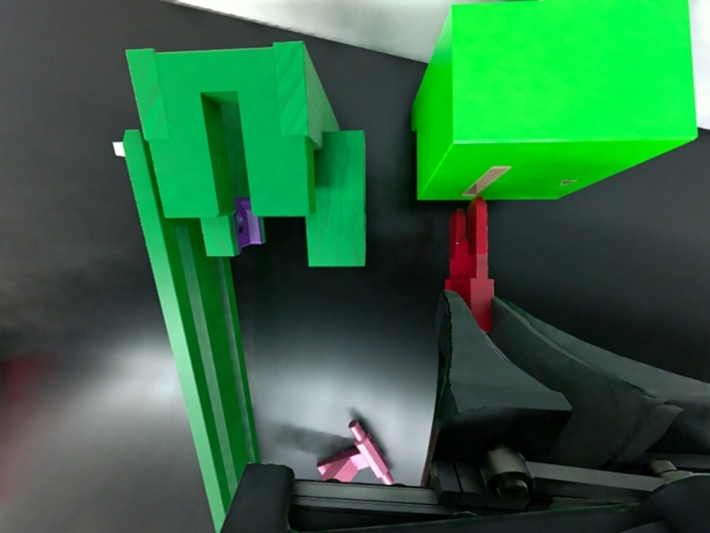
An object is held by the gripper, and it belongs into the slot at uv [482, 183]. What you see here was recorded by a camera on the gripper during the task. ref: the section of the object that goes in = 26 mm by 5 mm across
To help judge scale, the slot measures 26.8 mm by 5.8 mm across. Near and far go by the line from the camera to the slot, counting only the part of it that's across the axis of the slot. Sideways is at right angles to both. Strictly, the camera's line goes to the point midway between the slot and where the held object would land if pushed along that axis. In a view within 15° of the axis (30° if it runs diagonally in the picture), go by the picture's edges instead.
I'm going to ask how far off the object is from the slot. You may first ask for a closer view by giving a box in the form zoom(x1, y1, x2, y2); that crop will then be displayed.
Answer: zoom(340, 100, 590, 350)
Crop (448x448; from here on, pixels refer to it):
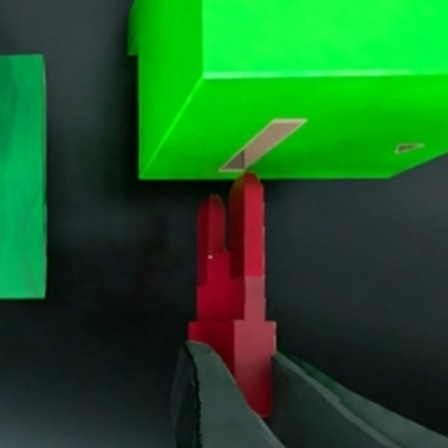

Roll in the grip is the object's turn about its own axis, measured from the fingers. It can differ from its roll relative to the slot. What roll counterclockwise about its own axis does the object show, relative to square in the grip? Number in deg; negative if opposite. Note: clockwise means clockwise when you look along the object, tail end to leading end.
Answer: -6

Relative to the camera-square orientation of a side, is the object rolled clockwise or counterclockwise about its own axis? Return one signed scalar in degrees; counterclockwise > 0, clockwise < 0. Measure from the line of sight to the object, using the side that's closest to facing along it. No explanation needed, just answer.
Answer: -27

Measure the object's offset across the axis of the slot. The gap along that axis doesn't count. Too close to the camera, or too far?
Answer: Too far.

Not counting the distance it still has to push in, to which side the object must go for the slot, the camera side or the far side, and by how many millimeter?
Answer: To the camera side, 17 mm.

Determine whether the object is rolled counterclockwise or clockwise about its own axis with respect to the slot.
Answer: clockwise

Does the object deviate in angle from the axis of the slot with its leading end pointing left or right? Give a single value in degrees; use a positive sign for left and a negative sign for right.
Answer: 0

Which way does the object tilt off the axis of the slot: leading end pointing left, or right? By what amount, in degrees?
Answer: 0 degrees

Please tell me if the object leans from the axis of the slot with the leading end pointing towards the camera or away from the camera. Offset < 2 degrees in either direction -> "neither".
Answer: neither

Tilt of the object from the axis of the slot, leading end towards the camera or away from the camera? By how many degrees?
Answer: away, 1 degree

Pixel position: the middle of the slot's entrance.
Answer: (256, 149)

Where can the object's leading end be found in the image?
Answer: (226, 187)

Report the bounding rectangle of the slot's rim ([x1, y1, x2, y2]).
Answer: [221, 122, 302, 169]

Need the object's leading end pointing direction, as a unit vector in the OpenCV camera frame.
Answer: [0.02, -1.00, 0.07]

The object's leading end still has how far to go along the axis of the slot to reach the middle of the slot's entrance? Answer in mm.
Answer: 3 mm

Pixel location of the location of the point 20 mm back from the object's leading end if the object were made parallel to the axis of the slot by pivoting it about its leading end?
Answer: (227, 261)

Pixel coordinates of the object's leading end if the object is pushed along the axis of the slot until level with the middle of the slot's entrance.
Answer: (226, 175)
